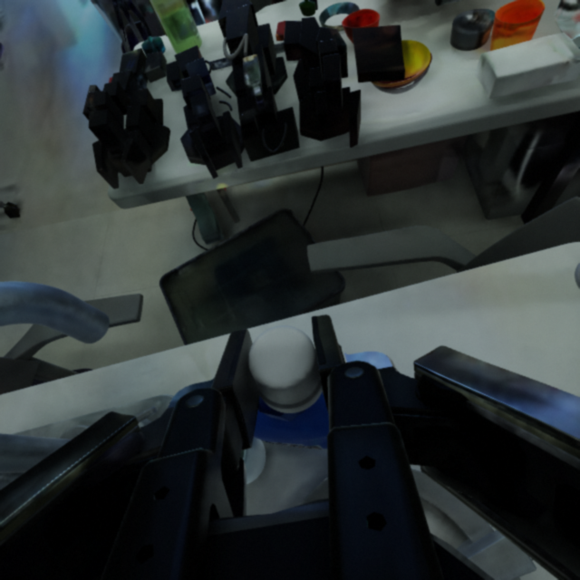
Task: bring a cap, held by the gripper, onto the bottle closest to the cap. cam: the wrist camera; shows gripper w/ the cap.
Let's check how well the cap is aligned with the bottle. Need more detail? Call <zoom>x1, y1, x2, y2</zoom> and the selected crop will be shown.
<zoom>230, 290, 380, 440</zoom>
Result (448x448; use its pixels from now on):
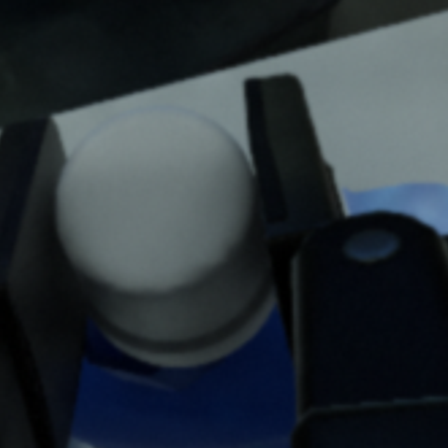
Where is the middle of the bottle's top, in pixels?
(137, 293)
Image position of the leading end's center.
(181, 261)
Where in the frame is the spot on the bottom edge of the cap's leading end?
(179, 368)
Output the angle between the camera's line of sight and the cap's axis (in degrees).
19
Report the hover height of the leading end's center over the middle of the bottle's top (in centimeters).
0.3
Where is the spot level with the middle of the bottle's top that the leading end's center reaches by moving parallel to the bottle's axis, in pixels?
(186, 267)
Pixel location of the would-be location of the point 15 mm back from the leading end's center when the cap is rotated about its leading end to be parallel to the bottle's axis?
(155, 233)
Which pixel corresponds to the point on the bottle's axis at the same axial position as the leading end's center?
(131, 288)
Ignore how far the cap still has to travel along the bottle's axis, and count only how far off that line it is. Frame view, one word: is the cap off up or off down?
up
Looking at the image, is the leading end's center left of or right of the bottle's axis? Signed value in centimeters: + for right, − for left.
+0.6
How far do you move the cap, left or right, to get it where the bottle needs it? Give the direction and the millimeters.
6 mm left
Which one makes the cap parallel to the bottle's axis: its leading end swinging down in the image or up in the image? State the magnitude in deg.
6 deg up
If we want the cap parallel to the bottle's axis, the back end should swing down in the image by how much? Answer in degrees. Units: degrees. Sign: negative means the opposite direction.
+6
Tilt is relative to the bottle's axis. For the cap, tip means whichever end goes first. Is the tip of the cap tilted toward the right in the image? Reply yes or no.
no
